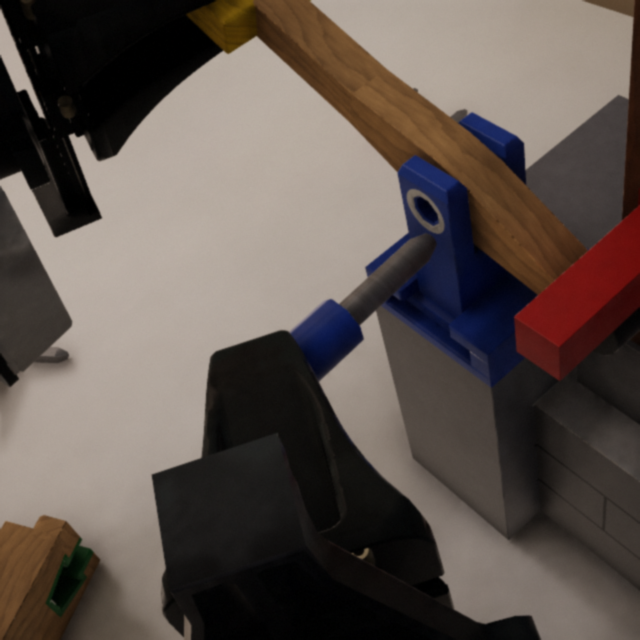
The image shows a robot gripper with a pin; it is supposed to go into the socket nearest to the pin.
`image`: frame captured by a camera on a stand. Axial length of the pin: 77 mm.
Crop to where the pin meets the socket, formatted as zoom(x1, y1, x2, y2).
zoom(320, 160, 480, 320)
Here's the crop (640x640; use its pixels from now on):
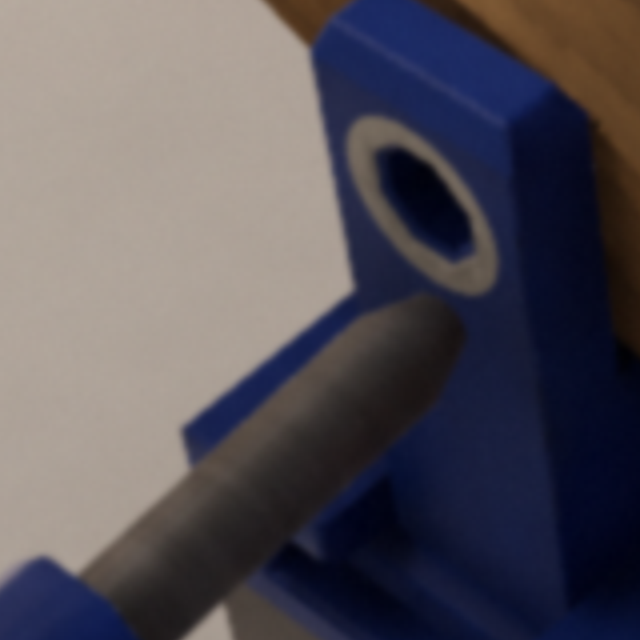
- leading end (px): (444, 317)
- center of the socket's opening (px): (422, 205)
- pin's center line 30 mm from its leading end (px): (141, 596)
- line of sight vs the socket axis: 65°
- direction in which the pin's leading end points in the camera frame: [0.71, -0.65, 0.29]
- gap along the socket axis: 5.2 mm
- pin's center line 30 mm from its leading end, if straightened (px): (123, 578)
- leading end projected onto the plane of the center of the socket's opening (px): (498, 273)
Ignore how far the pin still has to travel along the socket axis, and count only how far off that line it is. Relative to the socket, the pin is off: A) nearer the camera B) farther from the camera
A
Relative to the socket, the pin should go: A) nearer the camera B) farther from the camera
B
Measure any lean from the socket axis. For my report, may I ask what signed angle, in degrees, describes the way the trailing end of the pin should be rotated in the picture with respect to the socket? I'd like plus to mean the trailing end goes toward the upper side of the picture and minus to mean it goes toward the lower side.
+3°
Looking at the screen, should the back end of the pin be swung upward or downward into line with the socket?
upward
